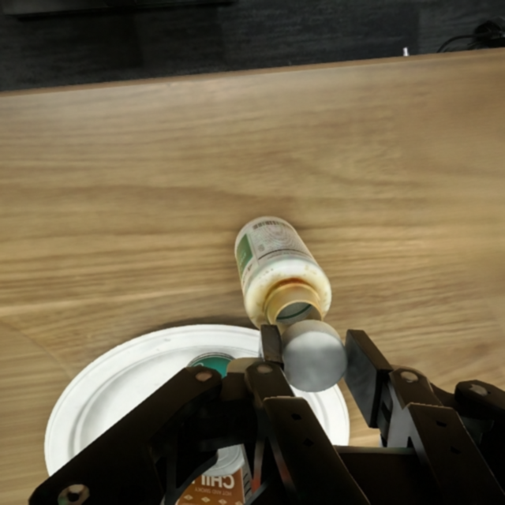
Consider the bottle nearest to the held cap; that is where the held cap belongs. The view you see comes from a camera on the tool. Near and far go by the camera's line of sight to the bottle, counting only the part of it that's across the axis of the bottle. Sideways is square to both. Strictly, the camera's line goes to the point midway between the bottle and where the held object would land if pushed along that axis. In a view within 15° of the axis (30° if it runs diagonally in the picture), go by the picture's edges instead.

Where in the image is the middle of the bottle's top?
(298, 322)

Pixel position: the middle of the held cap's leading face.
(309, 350)

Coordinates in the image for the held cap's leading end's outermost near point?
(297, 321)

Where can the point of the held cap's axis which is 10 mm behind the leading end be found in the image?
(313, 361)

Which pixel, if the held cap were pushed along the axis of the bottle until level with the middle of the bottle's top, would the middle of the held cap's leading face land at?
(304, 340)

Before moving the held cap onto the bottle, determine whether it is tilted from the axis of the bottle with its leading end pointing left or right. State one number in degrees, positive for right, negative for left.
0

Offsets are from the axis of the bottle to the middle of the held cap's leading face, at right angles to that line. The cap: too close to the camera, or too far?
Too far

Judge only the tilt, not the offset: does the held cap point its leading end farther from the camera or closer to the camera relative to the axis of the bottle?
farther

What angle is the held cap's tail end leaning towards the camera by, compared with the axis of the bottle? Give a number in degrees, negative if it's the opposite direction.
+10
